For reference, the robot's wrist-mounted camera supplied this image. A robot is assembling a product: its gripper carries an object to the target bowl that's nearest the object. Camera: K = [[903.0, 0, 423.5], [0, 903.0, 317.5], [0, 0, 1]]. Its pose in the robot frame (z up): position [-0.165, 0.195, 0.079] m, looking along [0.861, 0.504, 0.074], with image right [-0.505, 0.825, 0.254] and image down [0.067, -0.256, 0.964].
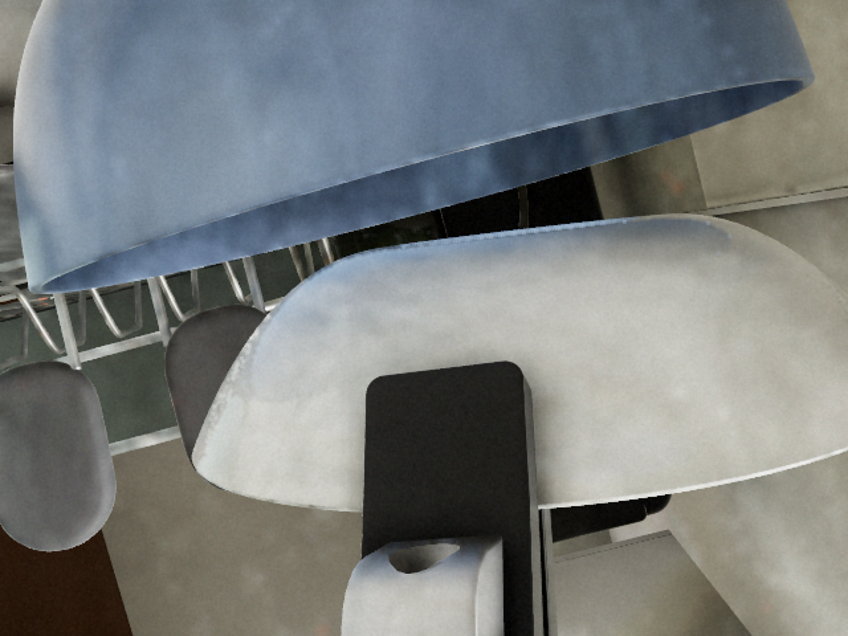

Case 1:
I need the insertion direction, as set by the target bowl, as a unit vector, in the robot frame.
[0.00, 0.00, -1.00]
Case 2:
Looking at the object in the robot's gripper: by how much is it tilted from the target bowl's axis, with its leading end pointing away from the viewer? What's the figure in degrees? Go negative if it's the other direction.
-1
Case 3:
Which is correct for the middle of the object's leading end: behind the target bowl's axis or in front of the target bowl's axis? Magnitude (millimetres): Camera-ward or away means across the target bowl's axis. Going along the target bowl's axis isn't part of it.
Unclear from this view: probably between 42.0 mm in front and 24.0 mm in front. A closer look or another angle would help.
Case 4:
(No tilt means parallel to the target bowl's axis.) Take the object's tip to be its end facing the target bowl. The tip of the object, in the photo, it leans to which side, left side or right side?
right
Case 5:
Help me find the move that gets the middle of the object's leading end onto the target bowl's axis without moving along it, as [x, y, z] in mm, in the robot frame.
[32.6, -0.1, 0.0]
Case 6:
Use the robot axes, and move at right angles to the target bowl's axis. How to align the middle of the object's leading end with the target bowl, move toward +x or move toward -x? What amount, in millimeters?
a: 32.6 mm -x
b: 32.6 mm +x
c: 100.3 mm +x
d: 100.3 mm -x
b
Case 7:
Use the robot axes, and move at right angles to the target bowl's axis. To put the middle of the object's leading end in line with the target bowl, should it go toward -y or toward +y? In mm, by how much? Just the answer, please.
-y, 0.1 mm
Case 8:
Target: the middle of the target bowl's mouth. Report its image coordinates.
[419, 195]
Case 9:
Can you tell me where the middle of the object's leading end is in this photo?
[519, 231]
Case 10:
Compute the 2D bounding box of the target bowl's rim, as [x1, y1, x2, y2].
[41, 81, 803, 288]
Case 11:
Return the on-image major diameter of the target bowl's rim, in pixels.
788 px
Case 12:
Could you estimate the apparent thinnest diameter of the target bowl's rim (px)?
49 px
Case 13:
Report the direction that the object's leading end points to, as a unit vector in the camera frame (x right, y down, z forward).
[-0.12, -0.99, -0.10]
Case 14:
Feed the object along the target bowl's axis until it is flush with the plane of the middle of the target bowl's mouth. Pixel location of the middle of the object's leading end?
[502, 165]
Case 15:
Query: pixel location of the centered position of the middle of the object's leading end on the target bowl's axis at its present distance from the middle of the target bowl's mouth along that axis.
[434, 252]
